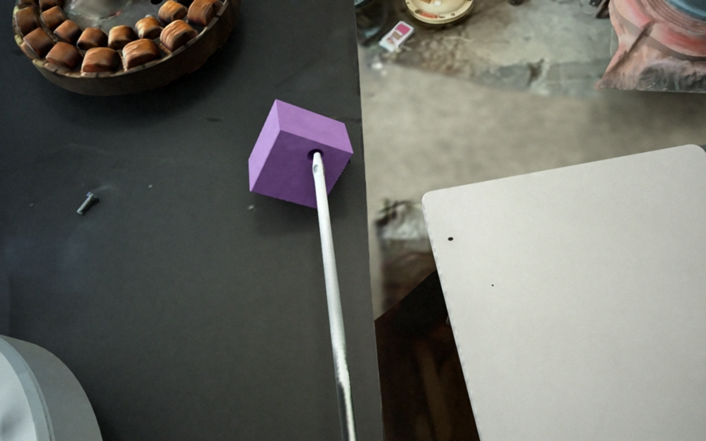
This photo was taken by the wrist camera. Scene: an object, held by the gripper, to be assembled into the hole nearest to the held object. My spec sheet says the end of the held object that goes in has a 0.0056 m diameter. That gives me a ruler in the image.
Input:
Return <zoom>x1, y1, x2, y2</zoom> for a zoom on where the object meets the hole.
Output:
<zoom>260, 110, 360, 210</zoom>
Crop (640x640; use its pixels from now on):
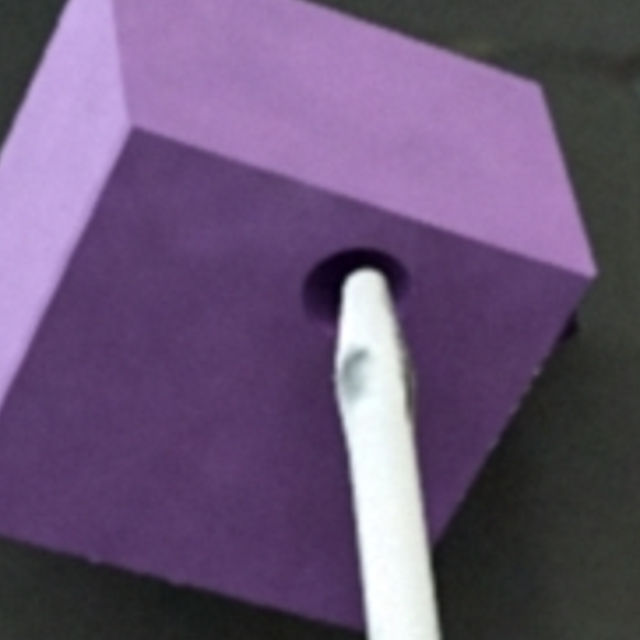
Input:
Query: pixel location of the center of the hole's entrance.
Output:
(357, 294)
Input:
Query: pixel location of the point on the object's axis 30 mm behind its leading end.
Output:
(395, 541)
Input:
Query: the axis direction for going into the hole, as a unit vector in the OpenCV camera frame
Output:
[-0.18, -0.68, 0.71]
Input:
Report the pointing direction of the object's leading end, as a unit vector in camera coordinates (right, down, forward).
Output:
[-0.12, -0.67, 0.73]
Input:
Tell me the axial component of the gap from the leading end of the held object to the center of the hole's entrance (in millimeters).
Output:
4.1 mm
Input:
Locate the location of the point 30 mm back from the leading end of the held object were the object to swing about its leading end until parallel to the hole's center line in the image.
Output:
(421, 547)
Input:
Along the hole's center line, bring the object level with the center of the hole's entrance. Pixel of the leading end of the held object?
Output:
(359, 255)
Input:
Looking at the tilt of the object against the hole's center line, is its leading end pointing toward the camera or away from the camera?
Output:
away
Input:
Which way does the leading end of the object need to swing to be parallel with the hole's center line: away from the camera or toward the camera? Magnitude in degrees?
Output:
toward, 2 degrees
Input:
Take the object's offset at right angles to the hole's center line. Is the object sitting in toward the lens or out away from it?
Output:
in
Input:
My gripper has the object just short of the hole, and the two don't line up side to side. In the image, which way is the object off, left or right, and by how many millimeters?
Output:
Right, 0.8 mm
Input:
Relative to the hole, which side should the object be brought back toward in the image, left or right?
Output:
Left
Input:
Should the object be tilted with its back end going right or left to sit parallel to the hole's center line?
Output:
right
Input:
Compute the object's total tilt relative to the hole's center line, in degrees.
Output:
4 degrees
